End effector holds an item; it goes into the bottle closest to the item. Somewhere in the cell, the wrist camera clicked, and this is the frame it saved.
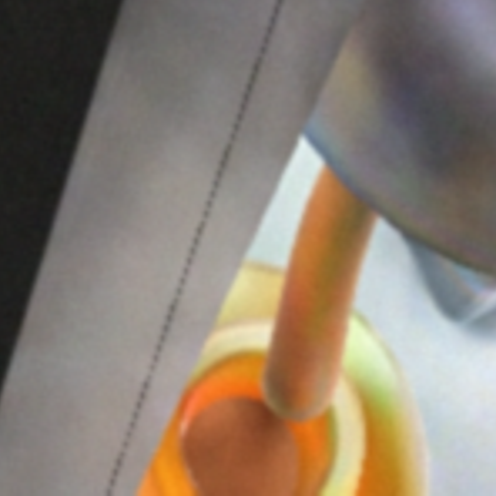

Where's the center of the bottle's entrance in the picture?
(259, 433)
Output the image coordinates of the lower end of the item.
(296, 384)
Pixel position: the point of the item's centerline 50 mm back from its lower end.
(408, 182)
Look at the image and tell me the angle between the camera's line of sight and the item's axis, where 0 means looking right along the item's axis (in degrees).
18.0 degrees
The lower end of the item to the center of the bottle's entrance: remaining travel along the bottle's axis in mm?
Can't tell exactly when looking along the axis: roughly 0 to 19 mm. A side view would settle it.
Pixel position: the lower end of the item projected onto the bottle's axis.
(277, 407)
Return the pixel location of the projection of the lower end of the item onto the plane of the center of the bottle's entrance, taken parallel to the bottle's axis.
(277, 411)
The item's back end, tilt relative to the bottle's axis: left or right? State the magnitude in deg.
right, 0.5 degrees
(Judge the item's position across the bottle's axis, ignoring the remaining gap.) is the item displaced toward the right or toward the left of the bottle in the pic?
toward the right
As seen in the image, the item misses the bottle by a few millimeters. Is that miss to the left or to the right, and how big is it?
To the right, 1.7 mm
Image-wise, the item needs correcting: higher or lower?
Lower
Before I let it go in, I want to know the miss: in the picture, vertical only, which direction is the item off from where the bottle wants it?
Up
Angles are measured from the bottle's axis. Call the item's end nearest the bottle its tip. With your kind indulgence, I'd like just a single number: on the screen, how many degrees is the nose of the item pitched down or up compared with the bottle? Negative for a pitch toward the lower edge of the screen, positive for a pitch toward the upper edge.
-4.4°
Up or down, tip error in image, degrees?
Down 4.4°
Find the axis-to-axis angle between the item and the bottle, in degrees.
4.5 degrees
